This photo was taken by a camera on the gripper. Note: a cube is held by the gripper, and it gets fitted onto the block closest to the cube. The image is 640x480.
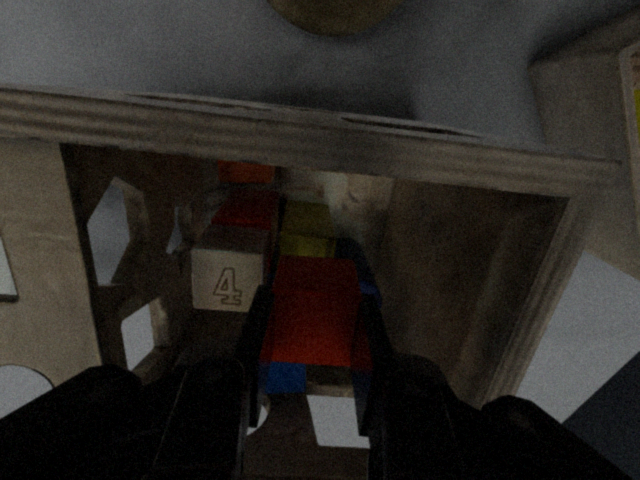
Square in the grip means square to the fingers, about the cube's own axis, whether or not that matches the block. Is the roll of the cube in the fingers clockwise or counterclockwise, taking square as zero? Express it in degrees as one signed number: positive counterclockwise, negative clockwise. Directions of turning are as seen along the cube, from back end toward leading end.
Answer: +1
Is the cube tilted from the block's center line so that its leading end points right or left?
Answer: right
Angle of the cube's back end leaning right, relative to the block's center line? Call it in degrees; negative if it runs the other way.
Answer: -3
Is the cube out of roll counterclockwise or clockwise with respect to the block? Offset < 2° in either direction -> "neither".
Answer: counterclockwise
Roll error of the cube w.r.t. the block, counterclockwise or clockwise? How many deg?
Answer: 3° counterclockwise
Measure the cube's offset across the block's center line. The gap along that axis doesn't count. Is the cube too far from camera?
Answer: No
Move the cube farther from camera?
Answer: Yes
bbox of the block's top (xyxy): [275, 232, 337, 286]
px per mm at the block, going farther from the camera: 1.8
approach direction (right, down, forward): [-0.04, -0.40, 0.92]
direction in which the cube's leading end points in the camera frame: [0.01, -0.39, 0.92]
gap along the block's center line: 34.7 mm
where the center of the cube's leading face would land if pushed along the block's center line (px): (313, 250)
